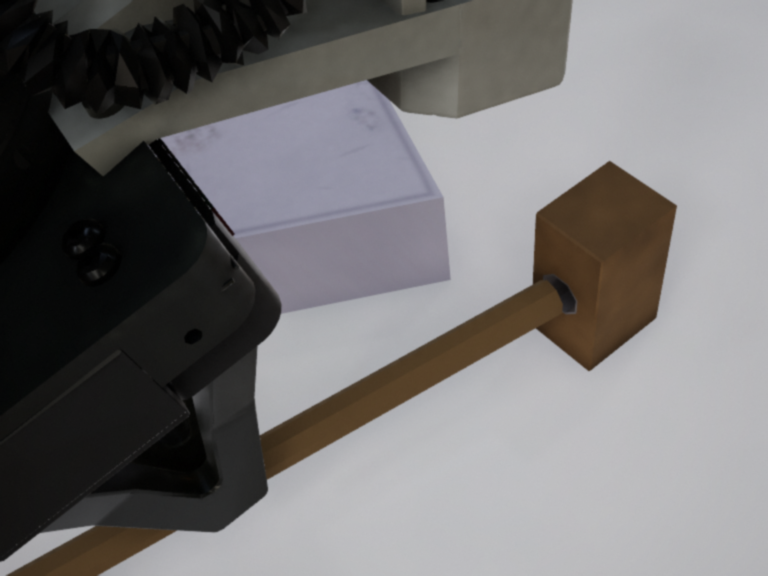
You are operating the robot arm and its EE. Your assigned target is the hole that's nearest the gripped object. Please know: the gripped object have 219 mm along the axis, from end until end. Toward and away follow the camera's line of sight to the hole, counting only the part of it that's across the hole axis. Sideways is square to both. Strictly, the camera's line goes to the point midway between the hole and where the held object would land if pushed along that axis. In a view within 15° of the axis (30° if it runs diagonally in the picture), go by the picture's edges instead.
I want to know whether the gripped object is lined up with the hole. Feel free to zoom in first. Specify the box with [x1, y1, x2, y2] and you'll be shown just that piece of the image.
[460, 220, 600, 360]
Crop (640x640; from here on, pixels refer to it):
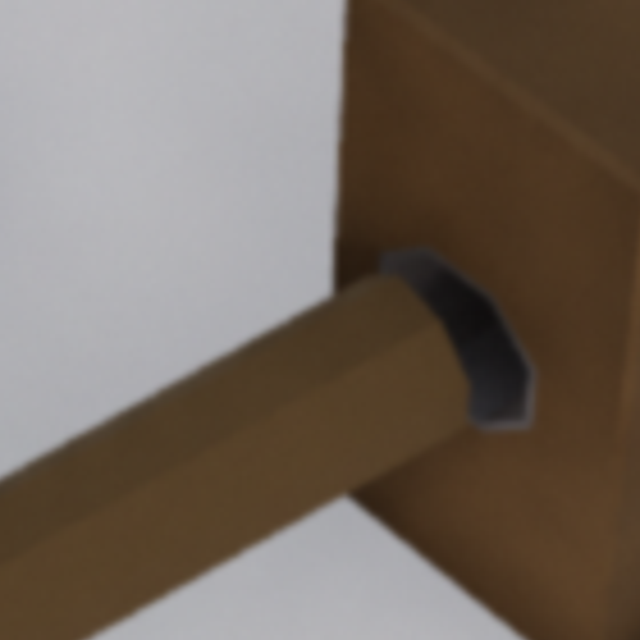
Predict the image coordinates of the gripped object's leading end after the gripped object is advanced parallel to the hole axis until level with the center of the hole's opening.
(458, 319)
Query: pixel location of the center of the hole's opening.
(455, 340)
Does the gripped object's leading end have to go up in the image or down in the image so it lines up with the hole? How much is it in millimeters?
Down, 0.7 mm
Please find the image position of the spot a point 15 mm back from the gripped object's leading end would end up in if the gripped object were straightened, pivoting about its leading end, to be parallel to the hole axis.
(203, 511)
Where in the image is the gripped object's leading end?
(417, 350)
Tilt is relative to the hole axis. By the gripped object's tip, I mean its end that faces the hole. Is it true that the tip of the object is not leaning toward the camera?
No
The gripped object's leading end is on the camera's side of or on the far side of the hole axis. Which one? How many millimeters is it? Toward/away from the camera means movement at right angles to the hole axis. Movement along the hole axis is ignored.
Camera's side, 1.5 mm
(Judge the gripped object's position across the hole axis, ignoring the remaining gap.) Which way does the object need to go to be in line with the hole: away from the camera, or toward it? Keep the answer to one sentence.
It needs to go away from the camera.
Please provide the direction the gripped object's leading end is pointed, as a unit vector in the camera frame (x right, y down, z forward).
[0.85, -0.45, 0.26]
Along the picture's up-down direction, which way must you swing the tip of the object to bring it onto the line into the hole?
Upward
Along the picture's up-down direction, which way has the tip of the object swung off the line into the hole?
Downward
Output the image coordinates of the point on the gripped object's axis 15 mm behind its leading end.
(172, 487)
